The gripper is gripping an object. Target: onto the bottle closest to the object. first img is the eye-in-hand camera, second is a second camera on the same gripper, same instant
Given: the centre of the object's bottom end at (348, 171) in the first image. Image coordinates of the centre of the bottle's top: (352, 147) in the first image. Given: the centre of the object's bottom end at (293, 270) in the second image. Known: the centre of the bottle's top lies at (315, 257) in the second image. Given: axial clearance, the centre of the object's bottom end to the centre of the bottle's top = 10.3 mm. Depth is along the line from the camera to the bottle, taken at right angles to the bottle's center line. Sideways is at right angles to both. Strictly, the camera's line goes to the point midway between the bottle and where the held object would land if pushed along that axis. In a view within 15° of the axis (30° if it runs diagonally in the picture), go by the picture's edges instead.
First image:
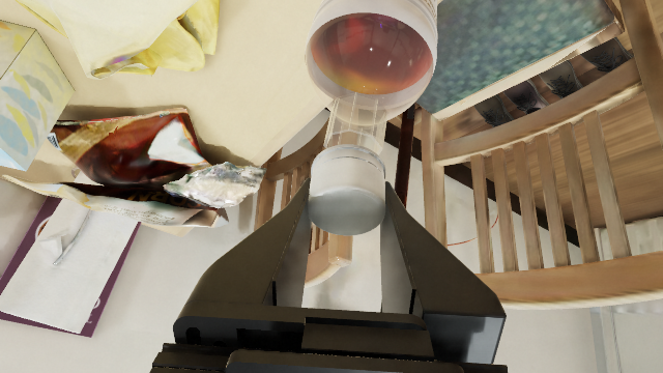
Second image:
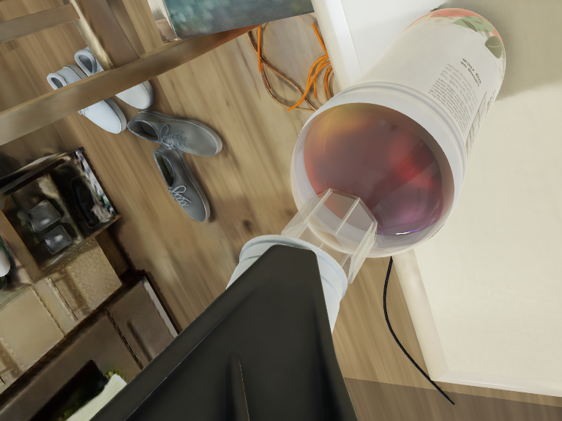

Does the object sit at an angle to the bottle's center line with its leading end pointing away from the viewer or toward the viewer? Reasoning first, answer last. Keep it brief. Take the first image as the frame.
If it were straight, the object would be seen about 60° from end-on
It's seen about 46° from end-on
Its rear end leans 60 - 46 = 14° toward the viewer, so its leading end points away from the viewer
Answer: away
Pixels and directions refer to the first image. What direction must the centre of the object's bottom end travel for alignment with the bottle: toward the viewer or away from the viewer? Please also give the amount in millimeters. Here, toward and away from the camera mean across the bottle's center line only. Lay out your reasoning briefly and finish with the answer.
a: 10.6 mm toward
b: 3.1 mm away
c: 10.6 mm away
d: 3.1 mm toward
The first image: leading end at (348, 171), bottle at (352, 147)
The second image: leading end at (293, 270), bottle at (315, 257)
Let g be the gap along the axis, d the offset away from the first image's camera, and s the offset to the right in the first image
s ≈ -0.1 mm
In the first image it looks 10.3 mm out along the axis: 0.84 g + 0.55 d = 10.3
In the second image it looks -3.0 mm across the axis (right is positive): -0.97 d - 0.24 s = -3.0
Solving: g = 10.2 mm, d = 3.1 mm
Answer: d
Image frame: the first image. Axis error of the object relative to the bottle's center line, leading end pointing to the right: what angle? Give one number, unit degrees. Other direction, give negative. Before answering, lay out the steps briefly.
Leading end at (348, 171)
20 mm back along its center line: (346, 207)
If it were straight, that would be at (340, 213)
The difference has a component of 5.1 px to the right
At about 2.51 px/mm, that's 5.1 / 2.51 = 2.0 mm
Its rear end leans asin(2.0 / 20) = 6° that way, so its leading end points to the left
Answer: -6
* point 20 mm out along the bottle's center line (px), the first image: (345, 188)
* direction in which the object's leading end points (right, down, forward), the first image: [0.05, -0.74, 0.67]
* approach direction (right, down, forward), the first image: [0.17, -0.87, 0.45]
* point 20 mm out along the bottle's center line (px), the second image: (285, 300)
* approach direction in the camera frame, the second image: [0.46, -0.51, 0.72]
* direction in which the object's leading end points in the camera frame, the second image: [0.32, -0.73, 0.61]
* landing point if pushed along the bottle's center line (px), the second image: (308, 249)
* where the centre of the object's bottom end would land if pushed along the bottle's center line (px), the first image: (351, 151)
